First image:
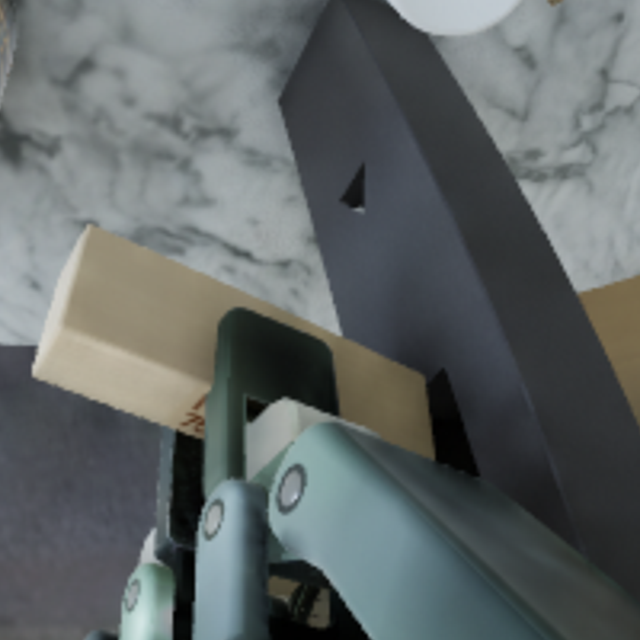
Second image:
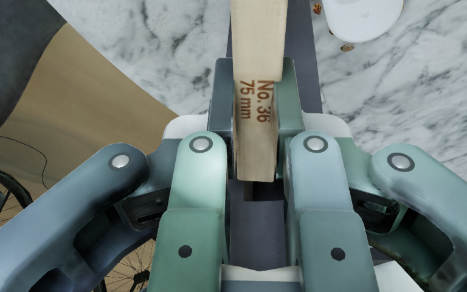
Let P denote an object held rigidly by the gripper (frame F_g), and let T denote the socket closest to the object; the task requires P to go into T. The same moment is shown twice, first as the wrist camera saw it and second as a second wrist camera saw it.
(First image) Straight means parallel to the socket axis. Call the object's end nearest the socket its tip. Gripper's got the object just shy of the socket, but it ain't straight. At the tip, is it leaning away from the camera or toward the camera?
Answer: Away
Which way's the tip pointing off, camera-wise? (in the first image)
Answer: Away from the camera.
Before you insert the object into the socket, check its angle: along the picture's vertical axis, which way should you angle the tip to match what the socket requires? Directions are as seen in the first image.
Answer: Up
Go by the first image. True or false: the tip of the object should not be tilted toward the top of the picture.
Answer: False
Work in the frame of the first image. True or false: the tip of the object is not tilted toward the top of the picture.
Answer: True
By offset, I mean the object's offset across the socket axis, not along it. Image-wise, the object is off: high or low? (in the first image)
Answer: High
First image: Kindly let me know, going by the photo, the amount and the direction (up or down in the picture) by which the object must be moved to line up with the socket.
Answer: Down, 0.9 mm
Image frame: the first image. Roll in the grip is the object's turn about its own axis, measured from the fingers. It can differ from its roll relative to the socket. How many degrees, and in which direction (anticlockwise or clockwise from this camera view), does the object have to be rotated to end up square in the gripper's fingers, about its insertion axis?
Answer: 3.7°, anticlockwise
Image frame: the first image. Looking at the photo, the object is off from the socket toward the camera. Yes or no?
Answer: No
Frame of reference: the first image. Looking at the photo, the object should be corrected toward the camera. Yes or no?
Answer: Yes
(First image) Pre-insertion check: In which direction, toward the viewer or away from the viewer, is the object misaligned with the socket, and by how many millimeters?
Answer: Away from the viewer, 4.3 mm
